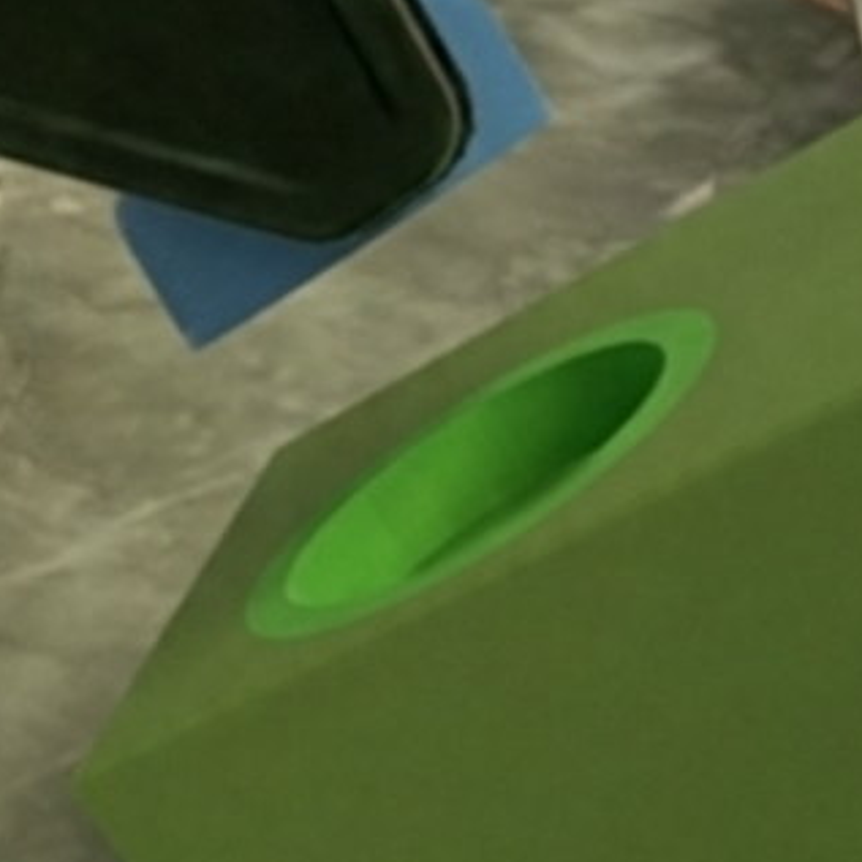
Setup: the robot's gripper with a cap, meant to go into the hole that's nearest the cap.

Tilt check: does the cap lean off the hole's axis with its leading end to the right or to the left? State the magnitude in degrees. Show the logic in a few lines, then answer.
Leading end at (369, 236)
10 mm back along its center line: (301, 127)
If it were straight, that would be at (299, 130)
The difference has a component of 3.8 px to the right
At about 13.24 px/mm, that's 3.8 / 13.24 = 0.3 mm
Its tail end leans asin(0.3 / 10) = 2° that way, so its leading end points to the left
So: 2° left
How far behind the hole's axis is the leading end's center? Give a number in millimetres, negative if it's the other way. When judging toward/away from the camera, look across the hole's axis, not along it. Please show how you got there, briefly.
Leading end at (369, 236), hole at (469, 471)
Gap along the axis ≈ 18.7 mm
Pushed straight in, it lands at (495, 428)
Its miss has a component of 21.9 px away from the viewer
Scale that way ≈ 3.19 px/mm
Offset = 21.9 / 3.19 = 6.9 mm
So: 6.9
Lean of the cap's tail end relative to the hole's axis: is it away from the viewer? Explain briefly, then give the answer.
Leading end at (369, 236)
10 mm back along its center line: (301, 127)
If it were straight, that would be at (299, 130)
The difference has a component of 1.7 px away from the viewer
At about 1.3 px/mm, that's 1.7 / 1.3 = 1.3 mm
Its tail end leans asin(1.3 / 10) = 7° that way, so its leading end points toward the viewer
So: yes
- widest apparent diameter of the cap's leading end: 432 px
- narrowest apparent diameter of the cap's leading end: 11 px
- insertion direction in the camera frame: [0.59, 0.77, 0.24]
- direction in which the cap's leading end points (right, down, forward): [0.55, 0.83, 0.12]
